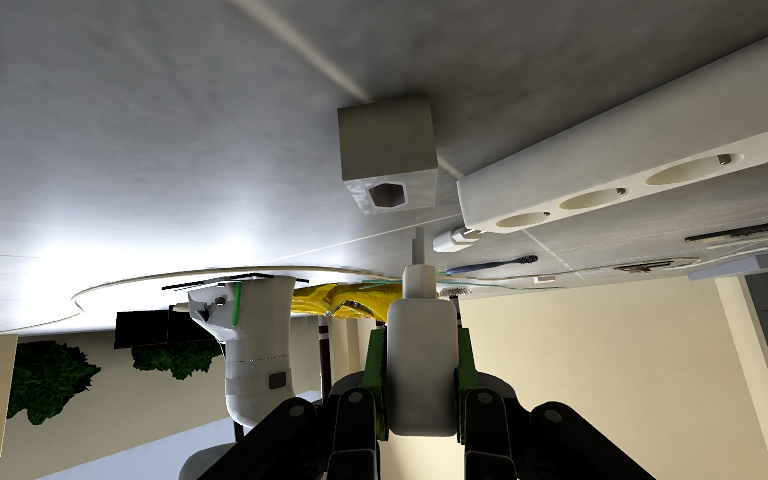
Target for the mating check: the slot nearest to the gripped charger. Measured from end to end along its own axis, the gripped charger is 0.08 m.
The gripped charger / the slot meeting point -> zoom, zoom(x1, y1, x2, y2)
zoom(280, 100, 660, 480)
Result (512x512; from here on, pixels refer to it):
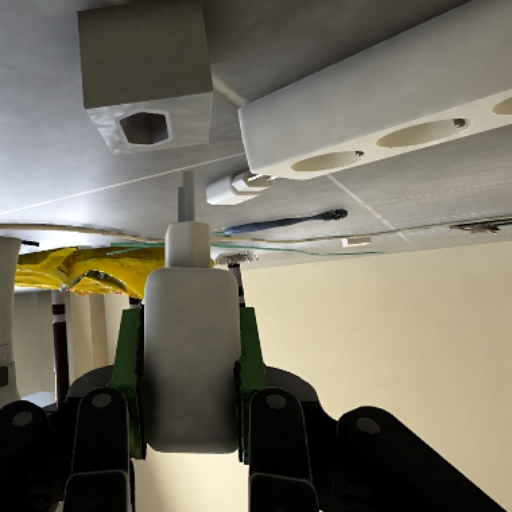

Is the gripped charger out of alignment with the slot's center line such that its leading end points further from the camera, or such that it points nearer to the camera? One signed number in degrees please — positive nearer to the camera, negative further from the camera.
-4

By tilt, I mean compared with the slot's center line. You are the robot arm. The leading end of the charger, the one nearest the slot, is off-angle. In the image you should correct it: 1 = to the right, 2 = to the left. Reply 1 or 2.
2
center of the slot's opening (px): [145, 130]
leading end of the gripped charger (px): [185, 180]
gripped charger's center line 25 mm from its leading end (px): [186, 252]
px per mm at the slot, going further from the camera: 1.0
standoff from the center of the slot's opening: 20.1 mm
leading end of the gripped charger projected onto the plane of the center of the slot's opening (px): [179, 126]
